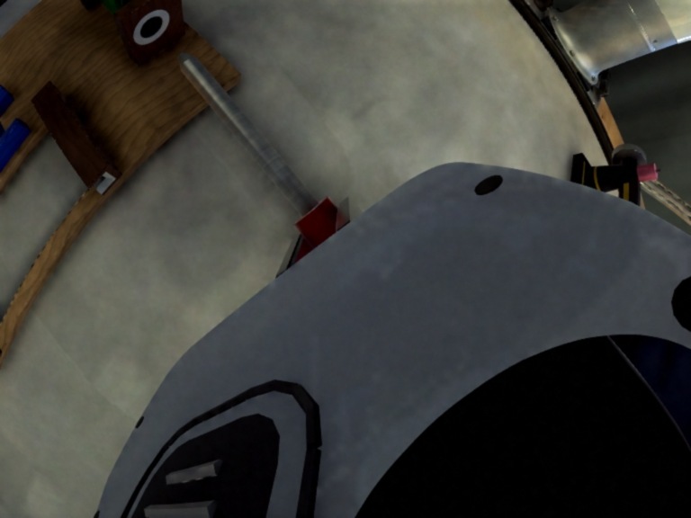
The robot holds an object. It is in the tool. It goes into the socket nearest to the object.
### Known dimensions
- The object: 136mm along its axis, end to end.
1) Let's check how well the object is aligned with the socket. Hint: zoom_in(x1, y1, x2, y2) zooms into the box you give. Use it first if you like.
zoom_in(110, 0, 230, 120)
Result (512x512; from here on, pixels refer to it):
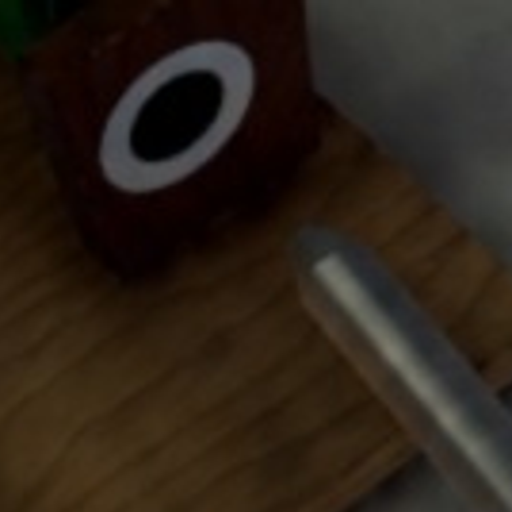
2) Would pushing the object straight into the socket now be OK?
Not yet. Tilt the object's tail end 4° to the right, pivoting on its leading end. Shift the object 0.7 mm further from the camera. Then guide it straight in.
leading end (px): (301, 233)
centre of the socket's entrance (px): (177, 116)
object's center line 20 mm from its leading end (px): (395, 346)
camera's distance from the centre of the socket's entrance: 17.4 cm
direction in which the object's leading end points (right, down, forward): [-0.62, -0.74, -0.26]
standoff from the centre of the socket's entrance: 28.0 mm
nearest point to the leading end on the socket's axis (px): (301, 237)
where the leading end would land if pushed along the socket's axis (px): (176, 113)
